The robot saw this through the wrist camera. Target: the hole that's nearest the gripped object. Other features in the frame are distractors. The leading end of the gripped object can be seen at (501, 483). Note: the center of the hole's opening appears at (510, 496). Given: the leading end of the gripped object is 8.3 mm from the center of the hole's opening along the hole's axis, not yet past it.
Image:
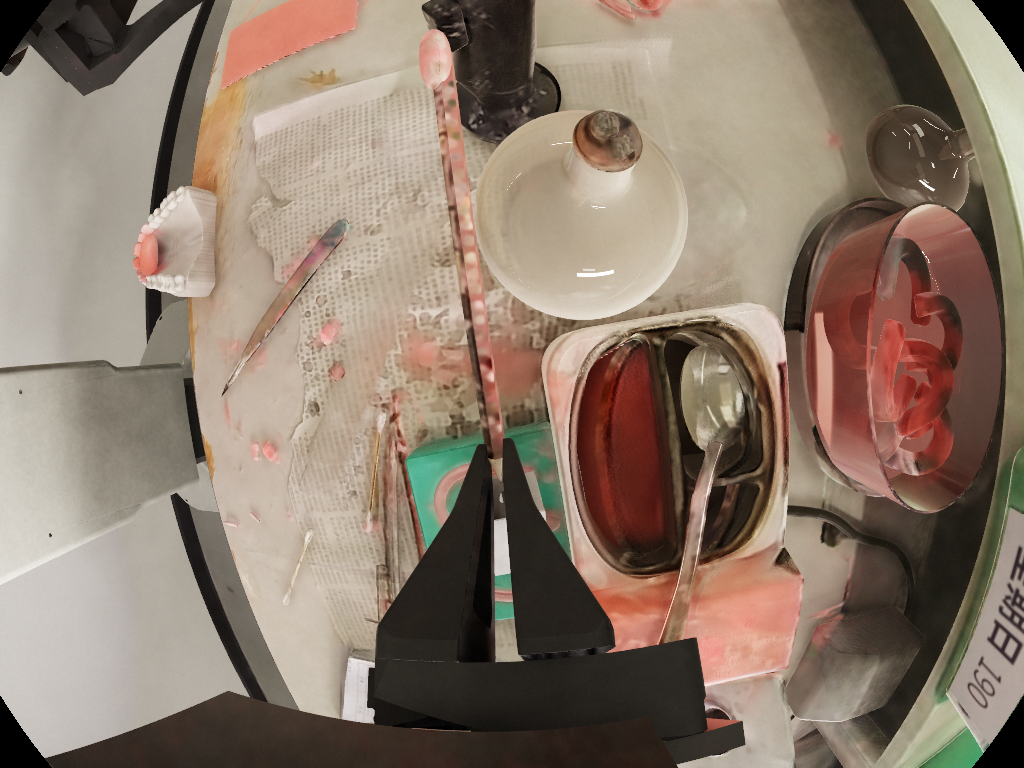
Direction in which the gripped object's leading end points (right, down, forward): [0.13, 0.95, 0.30]
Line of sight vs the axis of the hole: 41 degrees
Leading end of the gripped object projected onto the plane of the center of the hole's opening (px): (504, 497)

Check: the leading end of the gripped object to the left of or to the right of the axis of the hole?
Left

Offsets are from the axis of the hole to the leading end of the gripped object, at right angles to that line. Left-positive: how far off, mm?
2.3 mm

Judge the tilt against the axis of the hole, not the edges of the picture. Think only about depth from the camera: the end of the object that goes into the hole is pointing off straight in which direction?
Toward the camera

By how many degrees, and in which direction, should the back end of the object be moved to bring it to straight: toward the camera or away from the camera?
16°, toward the camera
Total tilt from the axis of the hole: 16 degrees
